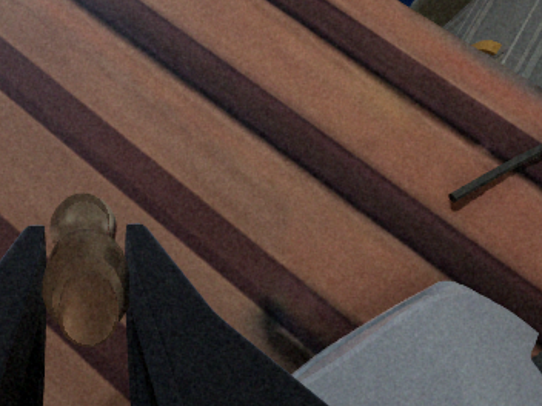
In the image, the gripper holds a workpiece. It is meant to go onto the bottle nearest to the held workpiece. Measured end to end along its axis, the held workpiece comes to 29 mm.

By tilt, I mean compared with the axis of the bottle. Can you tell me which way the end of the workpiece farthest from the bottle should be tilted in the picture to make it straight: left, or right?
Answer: Left

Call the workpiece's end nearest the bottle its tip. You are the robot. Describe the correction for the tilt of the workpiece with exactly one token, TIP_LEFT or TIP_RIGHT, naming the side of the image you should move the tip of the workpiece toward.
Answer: TIP_RIGHT

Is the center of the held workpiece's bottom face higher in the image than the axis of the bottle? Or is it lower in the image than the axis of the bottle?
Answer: lower

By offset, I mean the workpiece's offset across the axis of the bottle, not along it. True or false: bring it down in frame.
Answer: False

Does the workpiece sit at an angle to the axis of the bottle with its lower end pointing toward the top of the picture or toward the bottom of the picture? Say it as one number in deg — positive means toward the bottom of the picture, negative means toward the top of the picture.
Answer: -16

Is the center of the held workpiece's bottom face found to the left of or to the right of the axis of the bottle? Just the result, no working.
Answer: right

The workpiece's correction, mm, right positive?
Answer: -1.3 mm
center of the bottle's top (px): (82, 220)
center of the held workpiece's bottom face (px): (86, 270)
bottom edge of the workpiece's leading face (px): (86, 312)
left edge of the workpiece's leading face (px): (46, 270)
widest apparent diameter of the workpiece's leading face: 83 px
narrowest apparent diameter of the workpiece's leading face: 80 px
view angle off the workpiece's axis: 12 degrees

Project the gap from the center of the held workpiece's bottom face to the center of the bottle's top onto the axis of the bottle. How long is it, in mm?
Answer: Can't tell exactly when looking along the axis: roughly 0 to 14 mm. A side view would help.
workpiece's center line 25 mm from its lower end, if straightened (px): (82, 256)
